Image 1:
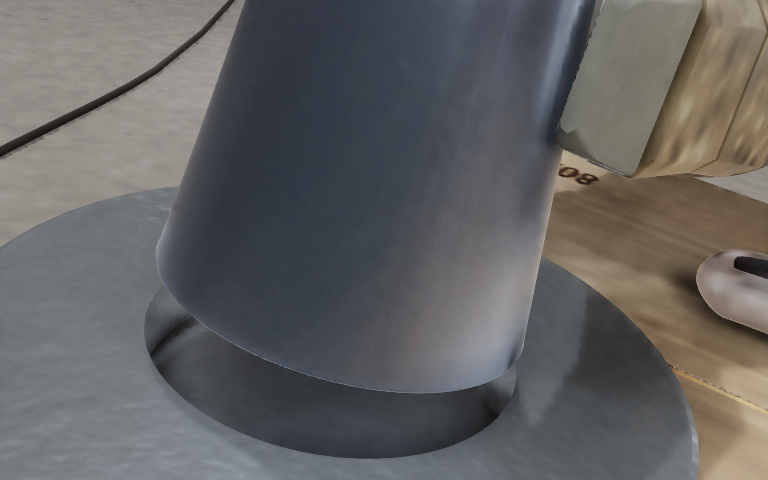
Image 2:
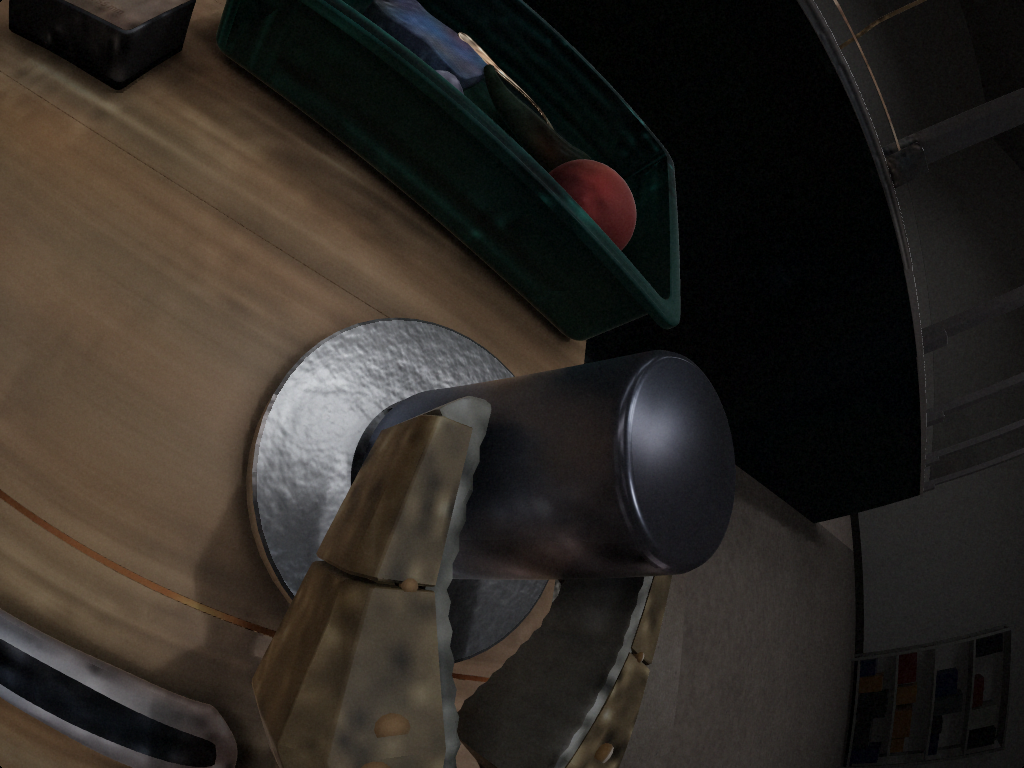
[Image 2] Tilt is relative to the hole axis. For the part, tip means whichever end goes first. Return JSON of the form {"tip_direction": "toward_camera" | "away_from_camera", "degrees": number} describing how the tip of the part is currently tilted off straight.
{"tip_direction": "away_from_camera", "degrees": 5}
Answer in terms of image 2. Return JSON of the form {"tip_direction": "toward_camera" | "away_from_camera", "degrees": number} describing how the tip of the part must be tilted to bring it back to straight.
{"tip_direction": "toward_camera", "degrees": 5}
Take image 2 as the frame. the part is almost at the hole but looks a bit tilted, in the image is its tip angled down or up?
its tip is angled up.
